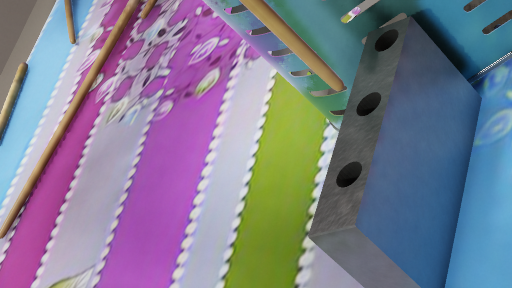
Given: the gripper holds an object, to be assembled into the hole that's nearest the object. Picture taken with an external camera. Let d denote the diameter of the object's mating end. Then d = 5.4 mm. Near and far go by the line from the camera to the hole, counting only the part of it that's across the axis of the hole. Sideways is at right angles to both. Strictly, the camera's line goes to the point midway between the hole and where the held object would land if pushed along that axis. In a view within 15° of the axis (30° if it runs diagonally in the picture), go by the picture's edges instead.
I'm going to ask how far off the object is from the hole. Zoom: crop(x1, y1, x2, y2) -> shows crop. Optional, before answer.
crop(290, 30, 410, 150)
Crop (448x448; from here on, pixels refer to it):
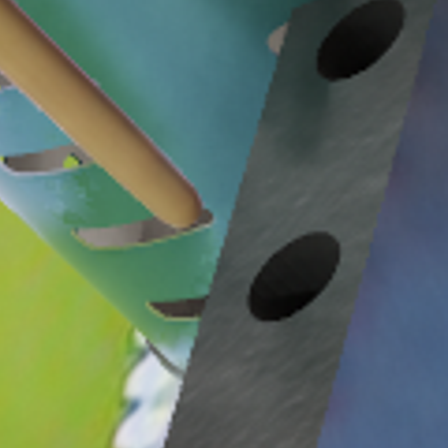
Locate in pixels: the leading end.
(193, 218)
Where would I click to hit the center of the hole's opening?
(293, 276)
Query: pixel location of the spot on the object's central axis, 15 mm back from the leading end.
(89, 114)
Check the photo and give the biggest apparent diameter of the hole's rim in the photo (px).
114 px
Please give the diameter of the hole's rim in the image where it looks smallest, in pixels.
61 px
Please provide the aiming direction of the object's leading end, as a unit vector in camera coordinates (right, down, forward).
[0.66, 0.60, 0.44]
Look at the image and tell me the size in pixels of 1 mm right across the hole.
10.8
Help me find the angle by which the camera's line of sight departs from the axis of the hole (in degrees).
58 degrees
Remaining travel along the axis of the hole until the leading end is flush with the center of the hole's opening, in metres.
0.011 m
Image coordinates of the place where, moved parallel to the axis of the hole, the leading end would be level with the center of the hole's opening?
(265, 293)
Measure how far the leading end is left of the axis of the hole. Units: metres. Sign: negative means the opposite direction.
0.003
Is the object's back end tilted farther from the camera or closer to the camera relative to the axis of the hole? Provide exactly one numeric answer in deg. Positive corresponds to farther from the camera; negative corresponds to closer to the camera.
3
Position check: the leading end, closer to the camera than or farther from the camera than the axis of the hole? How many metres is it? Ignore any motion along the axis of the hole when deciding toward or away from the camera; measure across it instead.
farther, 0.001 m
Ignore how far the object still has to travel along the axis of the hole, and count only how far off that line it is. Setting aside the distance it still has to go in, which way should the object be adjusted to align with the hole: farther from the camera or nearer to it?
Nearer
